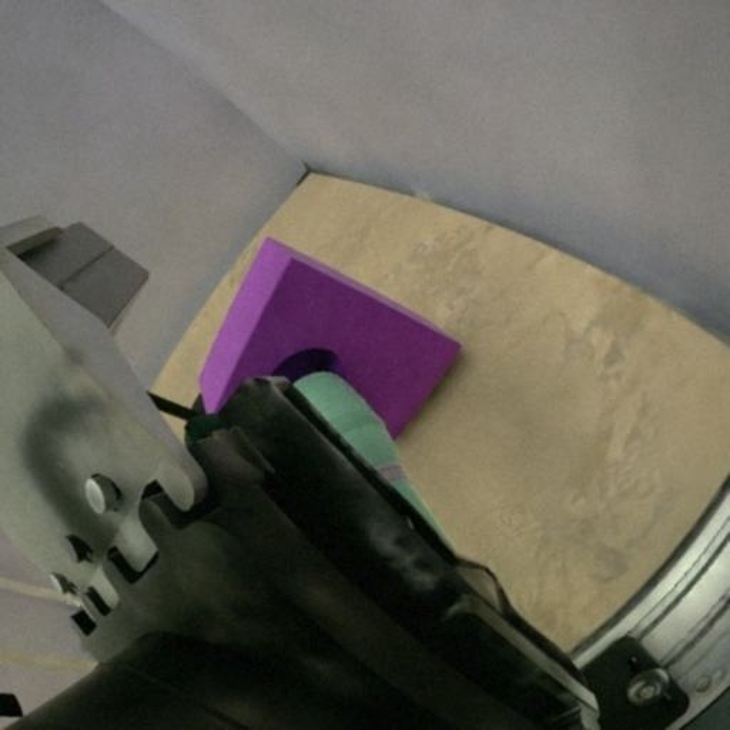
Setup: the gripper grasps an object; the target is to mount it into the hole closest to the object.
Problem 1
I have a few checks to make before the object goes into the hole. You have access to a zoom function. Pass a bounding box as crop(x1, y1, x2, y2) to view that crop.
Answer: crop(220, 290, 390, 460)
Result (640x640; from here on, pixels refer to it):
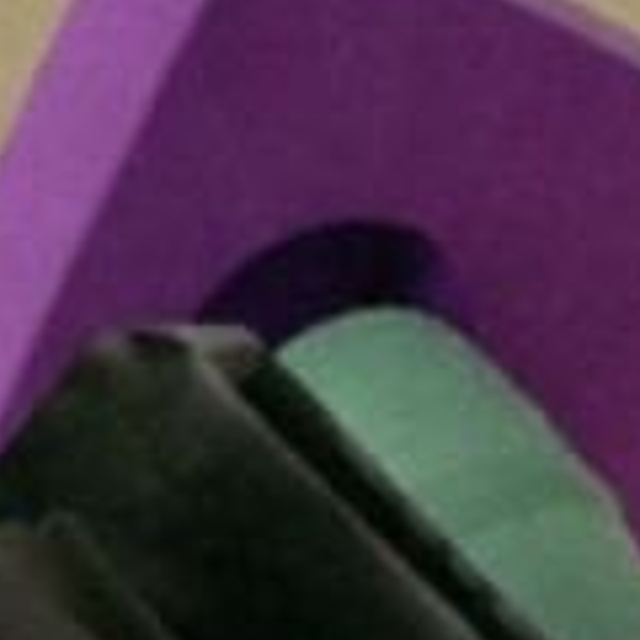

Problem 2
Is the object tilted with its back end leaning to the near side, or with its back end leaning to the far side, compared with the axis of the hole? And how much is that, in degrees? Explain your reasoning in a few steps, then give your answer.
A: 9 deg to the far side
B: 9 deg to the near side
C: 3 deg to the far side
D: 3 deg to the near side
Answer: Leading end at (339,391)
10 mm back along its center line: (368,441)
If it were straight, that would be at (367,434)
The difference has a component of 7.4 px to the far side
At about 4.99 px/mm, that's 7.4 / 4.99 = 1.5 mm
Its back end leans asin(1.5 / 10) = 9° that way, so its leading end points to the near side
Answer: A

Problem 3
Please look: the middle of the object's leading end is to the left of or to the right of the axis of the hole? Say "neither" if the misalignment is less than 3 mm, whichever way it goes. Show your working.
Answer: Leading end at (339,391), hole at (328,362)
Gap along the axis ≈ 6.2 mm
Pushed straight in, it lands at (322,365)
Its miss has a component of 6.4 px left
Scale that way ≈ 6.88 px/mm
Offset = 6.4 / 6.88 = 0.9 mm
Answer: neither

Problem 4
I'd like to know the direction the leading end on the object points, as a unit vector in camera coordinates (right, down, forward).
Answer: [-0.49, -0.65, 0.59]

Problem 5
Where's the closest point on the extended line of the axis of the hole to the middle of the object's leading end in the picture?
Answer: (344,388)
